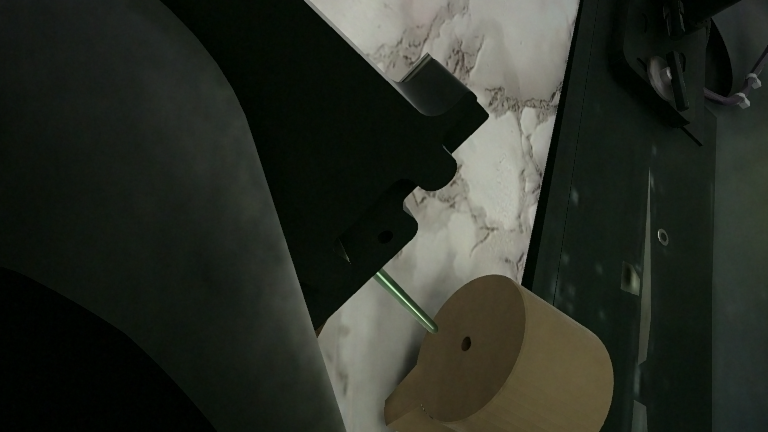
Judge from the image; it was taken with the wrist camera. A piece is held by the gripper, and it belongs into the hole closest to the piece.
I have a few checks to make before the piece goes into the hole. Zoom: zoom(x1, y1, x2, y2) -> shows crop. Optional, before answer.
zoom(360, 252, 540, 432)
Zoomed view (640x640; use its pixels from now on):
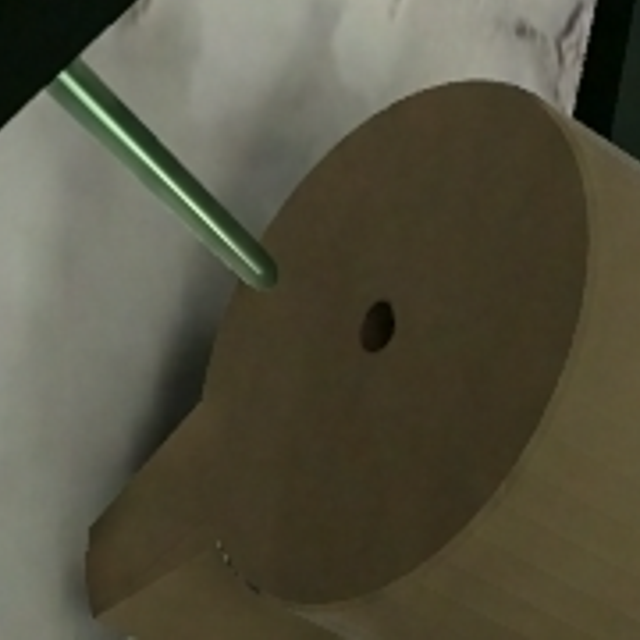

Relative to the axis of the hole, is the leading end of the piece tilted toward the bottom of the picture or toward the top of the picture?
Down

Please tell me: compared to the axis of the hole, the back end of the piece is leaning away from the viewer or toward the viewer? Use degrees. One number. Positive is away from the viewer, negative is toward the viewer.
9

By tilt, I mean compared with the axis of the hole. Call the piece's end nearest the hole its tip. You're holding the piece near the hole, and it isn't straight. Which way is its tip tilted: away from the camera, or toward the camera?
toward

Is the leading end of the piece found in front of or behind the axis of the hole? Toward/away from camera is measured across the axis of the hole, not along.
In front

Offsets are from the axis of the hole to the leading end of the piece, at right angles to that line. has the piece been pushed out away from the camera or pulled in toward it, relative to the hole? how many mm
pulled in toward the camera, 7.2 mm
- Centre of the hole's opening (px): (376, 327)
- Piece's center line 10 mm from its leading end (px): (182, 197)
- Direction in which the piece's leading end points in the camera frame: [0.71, 0.68, 0.18]
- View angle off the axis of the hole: 55 degrees

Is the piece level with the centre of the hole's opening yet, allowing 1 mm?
No
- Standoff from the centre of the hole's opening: 15.2 mm
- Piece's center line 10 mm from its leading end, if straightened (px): (173, 226)
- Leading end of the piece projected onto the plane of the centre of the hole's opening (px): (418, 365)
